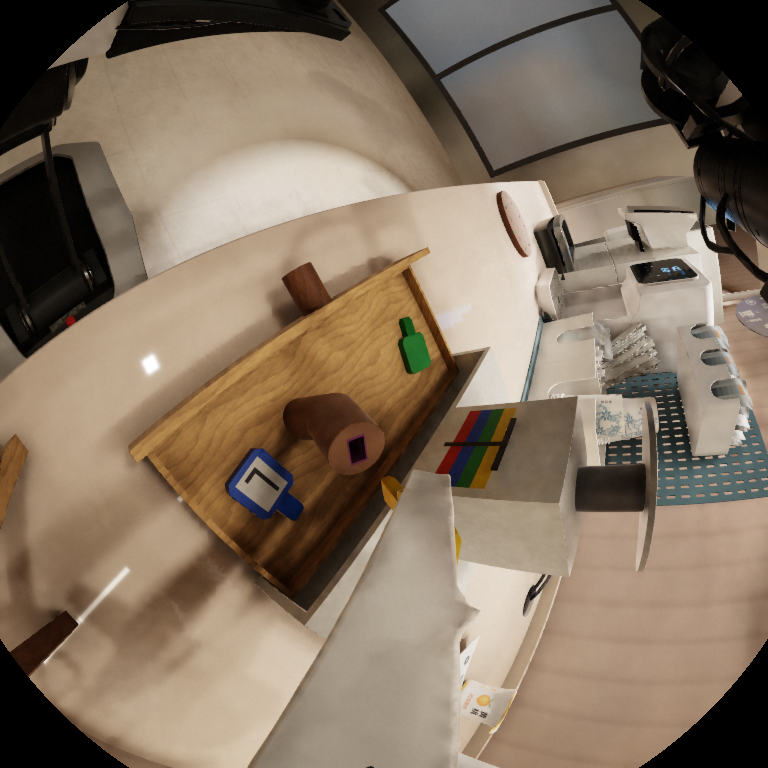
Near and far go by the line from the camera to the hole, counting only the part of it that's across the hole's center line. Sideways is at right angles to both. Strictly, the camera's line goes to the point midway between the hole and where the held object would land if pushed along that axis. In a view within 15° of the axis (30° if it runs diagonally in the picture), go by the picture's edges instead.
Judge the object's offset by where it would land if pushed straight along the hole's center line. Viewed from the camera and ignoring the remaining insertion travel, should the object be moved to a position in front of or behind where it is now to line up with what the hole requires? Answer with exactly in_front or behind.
in_front
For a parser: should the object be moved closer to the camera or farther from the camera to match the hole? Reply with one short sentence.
It should be moved closer to the camera.
